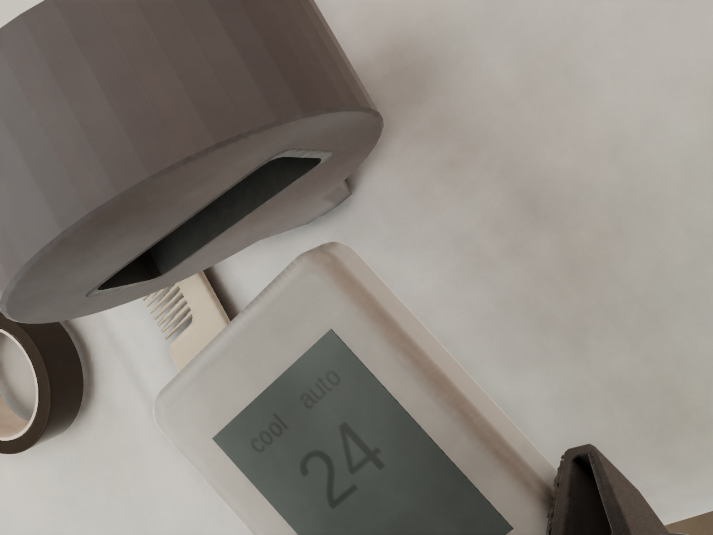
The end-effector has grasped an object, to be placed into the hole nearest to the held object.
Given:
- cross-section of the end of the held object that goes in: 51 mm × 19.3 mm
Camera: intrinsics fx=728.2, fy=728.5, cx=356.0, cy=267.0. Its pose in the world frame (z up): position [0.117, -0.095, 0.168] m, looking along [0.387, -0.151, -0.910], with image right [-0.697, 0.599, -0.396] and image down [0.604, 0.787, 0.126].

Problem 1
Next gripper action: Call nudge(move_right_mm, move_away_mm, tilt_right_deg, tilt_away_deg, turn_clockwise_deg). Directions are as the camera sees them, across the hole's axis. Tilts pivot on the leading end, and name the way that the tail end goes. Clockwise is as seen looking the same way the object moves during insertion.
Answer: nudge(3.6, 14.7, -13, -1, -7)
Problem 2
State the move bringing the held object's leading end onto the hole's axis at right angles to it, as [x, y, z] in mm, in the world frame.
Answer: [5.0, -0.7, -14.3]
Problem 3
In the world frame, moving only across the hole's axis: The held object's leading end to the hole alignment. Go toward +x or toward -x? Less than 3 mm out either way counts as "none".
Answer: +x
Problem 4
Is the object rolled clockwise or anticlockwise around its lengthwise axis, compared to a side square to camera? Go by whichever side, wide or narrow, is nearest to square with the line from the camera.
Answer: anticlockwise
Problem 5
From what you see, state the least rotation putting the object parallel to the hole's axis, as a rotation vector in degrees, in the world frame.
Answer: [8, -1, -11]
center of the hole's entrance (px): [208, 225]
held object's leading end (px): [239, 318]
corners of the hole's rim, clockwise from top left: [90, 292], [273, 156], [326, 158], [158, 278]
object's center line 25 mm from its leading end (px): [323, 411]
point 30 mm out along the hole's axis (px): [272, 343]
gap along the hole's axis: 0.0233 m
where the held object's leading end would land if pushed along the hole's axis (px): [184, 218]
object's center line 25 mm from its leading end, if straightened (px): [299, 429]
